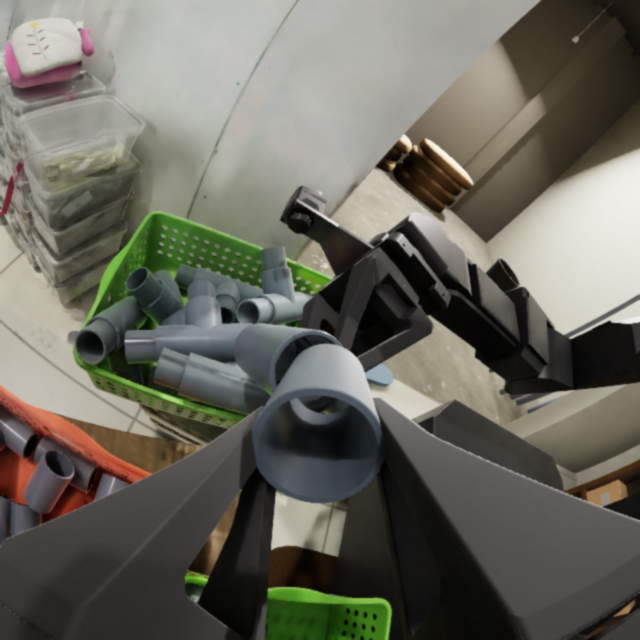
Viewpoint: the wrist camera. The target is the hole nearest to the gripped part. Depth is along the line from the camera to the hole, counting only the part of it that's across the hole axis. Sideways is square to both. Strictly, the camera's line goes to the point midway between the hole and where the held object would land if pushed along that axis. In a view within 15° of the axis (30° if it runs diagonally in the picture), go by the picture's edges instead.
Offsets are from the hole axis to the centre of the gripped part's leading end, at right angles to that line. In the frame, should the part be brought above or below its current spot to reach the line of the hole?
Above

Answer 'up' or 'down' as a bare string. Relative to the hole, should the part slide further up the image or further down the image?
up

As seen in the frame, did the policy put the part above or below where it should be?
Below

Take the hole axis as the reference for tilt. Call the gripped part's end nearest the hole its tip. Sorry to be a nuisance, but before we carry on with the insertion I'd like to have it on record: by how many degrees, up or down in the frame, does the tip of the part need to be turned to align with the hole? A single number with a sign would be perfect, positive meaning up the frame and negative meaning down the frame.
-15°

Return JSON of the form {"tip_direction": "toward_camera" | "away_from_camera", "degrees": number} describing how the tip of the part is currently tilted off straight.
{"tip_direction": "away_from_camera", "degrees": 24}

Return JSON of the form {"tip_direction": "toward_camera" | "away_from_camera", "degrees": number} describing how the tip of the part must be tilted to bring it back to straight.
{"tip_direction": "toward_camera", "degrees": 24}

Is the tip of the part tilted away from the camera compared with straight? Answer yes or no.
yes
